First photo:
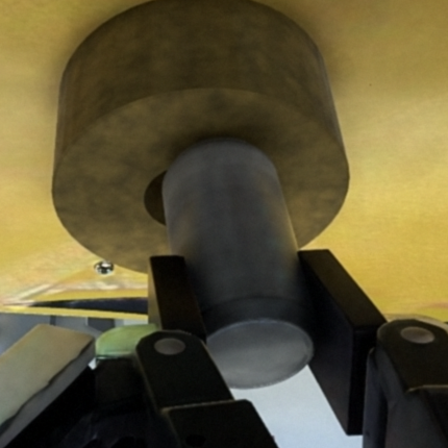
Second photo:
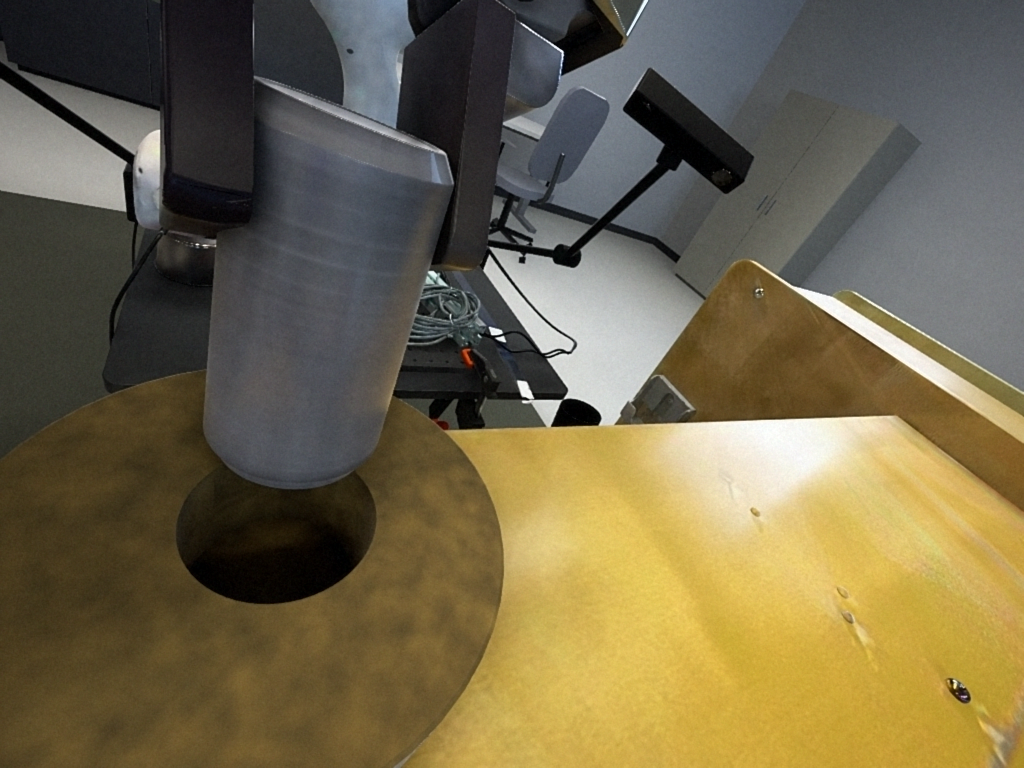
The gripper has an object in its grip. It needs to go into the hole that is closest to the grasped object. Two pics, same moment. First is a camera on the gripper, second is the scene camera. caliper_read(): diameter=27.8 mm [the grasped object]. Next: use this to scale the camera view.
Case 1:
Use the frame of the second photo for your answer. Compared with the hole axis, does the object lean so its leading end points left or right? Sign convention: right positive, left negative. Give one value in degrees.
0
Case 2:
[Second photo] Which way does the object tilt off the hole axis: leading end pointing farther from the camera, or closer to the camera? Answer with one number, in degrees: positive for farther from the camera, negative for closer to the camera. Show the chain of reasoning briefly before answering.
If it were straight, the object would be seen about 42° from end-on
It's seen about 50° from end-on
Its tail end leans 50 - 42 = 8° farther from the camera, so its leading end points closer to the camera
Final answer: -8
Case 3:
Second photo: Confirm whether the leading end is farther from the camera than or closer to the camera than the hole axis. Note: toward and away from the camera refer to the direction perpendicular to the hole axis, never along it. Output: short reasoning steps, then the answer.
The second photo: leading end at (295, 441), hole at (286, 515)
The first photo: leading end at (217, 174), hole at (198, 198)
Let g be the gap along the axis, d the offset away from the second photo's camera, and s the offset to the right in the second photo
s ≈ -0.6 mm
In the second photo it looks 12.7 mm out along the axis: 0.56 g + 0.83 d + 0.01 s = 12.7
In the first photo it looks -5.5 mm out along the axis: 0.78 g - 0.57 d + 0.26 s = -5.5
Solving: g = 2.9 mm, d = 13.3 mm
Final answer: farther
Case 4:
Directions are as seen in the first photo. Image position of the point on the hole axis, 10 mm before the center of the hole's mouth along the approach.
(200, 229)
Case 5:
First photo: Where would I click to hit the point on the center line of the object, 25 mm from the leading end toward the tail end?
(232, 249)
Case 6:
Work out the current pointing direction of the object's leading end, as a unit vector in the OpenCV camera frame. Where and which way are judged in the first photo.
[-0.04, -0.69, 0.72]
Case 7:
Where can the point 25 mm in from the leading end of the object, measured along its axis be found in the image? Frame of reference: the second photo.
(318, 317)
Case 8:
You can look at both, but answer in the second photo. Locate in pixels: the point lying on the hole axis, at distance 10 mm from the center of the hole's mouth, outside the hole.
(293, 476)
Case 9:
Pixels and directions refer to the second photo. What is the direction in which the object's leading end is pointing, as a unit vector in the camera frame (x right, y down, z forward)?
[-0.36, 0.83, 0.43]
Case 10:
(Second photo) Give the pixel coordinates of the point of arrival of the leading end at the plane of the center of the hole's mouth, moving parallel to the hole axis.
(293, 452)
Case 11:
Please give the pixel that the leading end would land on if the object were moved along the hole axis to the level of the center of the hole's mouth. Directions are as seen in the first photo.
(216, 165)
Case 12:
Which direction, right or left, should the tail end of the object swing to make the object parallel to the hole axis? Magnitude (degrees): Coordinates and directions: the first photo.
4 degrees left
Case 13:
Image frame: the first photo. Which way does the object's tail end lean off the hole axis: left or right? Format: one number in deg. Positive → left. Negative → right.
-4
